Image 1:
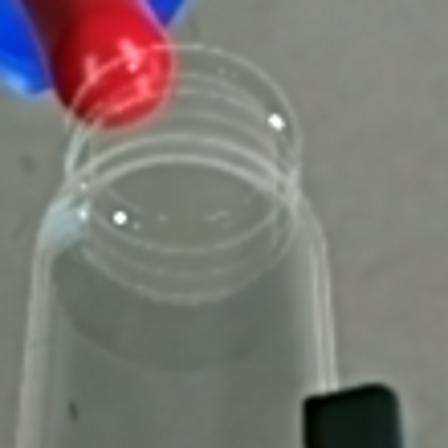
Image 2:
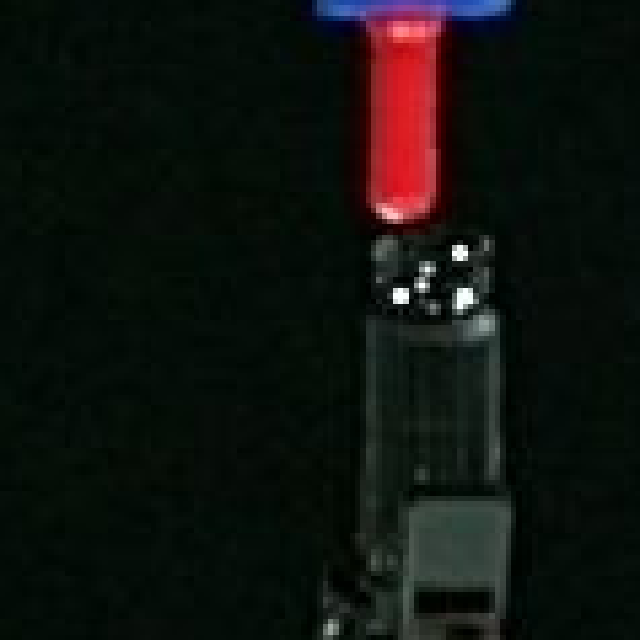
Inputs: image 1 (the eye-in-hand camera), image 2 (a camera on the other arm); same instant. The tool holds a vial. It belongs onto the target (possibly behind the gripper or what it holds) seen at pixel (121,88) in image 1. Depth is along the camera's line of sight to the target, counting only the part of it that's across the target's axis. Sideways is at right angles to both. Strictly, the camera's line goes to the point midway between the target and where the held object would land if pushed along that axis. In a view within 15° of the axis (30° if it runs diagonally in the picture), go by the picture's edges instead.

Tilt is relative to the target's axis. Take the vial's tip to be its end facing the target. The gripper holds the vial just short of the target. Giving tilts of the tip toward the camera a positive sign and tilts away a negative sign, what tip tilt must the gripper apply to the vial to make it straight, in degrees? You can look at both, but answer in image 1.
-3°
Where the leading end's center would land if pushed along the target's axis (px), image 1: x=172, y=121
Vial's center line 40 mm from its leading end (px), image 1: x=180, y=427
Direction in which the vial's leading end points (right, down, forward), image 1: [-0.05, -0.75, 0.66]
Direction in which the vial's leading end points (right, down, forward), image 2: [-0.08, -0.95, -0.31]
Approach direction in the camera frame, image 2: [0.00, -1.00, -0.04]
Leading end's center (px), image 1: x=182, y=142
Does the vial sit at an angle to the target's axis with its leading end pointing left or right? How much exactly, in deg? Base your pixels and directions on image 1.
Right, 16 deg
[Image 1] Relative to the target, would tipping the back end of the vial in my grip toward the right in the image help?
Yes
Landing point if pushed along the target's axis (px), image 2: x=432, y=218
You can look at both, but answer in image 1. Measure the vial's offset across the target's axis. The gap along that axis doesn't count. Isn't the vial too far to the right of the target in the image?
Yes
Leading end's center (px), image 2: x=431, y=241
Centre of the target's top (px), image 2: x=401, y=218
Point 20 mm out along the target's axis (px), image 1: x=166, y=181
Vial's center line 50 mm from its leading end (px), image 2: x=432, y=463
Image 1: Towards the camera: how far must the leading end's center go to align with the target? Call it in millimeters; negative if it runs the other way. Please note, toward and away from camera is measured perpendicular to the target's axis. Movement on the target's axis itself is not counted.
5.8
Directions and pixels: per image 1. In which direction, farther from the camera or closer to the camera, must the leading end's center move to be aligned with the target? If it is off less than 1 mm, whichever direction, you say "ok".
Closer
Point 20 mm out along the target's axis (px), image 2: x=400, y=314
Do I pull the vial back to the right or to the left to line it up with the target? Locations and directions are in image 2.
left
